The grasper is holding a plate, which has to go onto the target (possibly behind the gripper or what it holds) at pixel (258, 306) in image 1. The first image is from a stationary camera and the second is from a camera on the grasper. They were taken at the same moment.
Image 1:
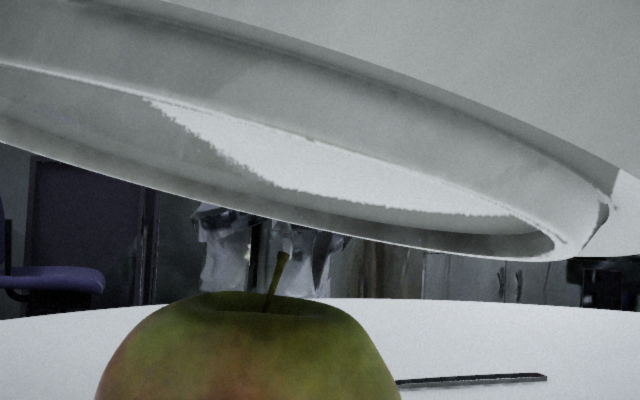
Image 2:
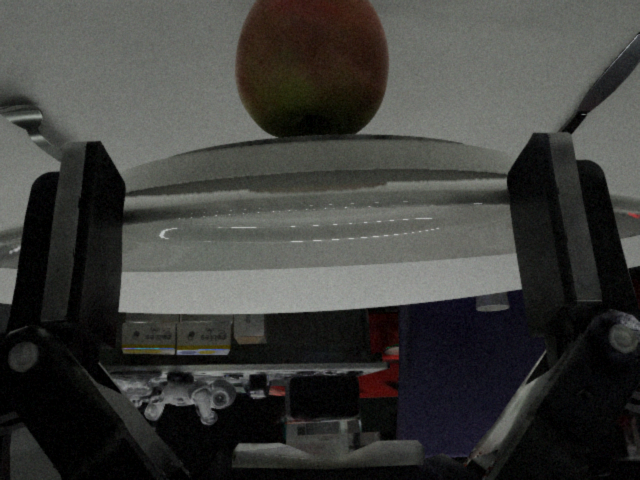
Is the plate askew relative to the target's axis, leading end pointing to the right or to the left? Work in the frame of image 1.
Left
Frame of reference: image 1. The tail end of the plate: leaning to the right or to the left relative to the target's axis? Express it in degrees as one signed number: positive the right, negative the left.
+11
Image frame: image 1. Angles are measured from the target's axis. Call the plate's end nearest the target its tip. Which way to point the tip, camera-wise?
Away from the camera.
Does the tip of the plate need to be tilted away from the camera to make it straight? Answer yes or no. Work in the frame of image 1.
yes
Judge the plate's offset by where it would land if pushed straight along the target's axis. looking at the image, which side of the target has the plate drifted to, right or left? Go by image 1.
left
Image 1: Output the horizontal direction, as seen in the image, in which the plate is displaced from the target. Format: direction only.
left
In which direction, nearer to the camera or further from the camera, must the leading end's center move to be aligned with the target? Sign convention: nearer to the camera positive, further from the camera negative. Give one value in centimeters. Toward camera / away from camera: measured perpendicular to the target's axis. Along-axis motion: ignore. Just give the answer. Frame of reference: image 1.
-0.22
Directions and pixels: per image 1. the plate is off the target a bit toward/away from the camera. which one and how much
toward, 2.2 mm
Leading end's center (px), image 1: (232, 187)
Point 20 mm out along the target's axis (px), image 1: (263, 215)
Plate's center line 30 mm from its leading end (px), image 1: (265, 56)
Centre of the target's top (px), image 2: (313, 127)
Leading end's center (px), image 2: (315, 177)
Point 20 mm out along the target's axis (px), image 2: (315, 171)
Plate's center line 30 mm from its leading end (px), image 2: (319, 250)
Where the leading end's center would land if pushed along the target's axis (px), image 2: (312, 120)
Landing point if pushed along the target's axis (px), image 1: (224, 306)
